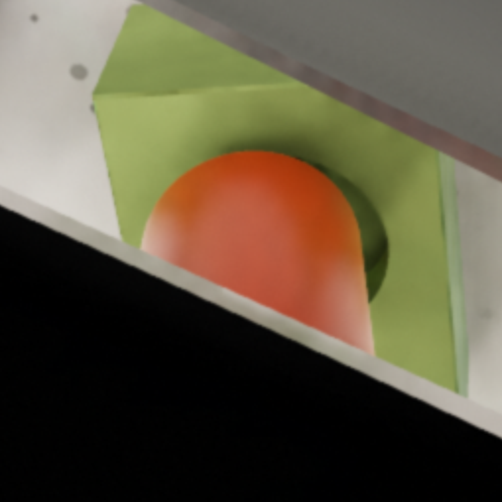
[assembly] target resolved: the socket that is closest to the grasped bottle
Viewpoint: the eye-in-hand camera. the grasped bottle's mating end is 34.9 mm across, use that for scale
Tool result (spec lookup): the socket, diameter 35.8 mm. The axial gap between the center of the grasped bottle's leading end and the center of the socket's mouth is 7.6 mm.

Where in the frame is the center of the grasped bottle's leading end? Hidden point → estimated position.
(250, 249)

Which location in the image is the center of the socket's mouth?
(278, 249)

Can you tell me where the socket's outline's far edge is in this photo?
(258, 335)

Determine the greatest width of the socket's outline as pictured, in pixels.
221

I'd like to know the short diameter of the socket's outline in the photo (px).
180

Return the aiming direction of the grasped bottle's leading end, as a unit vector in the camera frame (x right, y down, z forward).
[-0.04, -0.40, 0.91]

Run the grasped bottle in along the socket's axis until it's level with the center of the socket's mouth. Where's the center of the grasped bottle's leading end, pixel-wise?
(257, 223)

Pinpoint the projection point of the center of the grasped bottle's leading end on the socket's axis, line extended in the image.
(272, 275)

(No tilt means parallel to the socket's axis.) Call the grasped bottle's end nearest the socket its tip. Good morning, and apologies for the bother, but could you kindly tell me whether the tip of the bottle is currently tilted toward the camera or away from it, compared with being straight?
Away

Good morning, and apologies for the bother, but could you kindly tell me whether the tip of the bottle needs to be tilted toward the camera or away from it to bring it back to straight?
Toward

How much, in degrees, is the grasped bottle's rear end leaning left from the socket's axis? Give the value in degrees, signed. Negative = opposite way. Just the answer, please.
-9

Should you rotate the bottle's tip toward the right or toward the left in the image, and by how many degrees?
Toward the right, 9°

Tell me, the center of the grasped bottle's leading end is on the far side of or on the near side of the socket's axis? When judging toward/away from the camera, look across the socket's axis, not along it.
Near side

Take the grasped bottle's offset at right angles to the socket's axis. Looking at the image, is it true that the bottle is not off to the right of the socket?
Yes

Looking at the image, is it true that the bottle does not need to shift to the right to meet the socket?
No
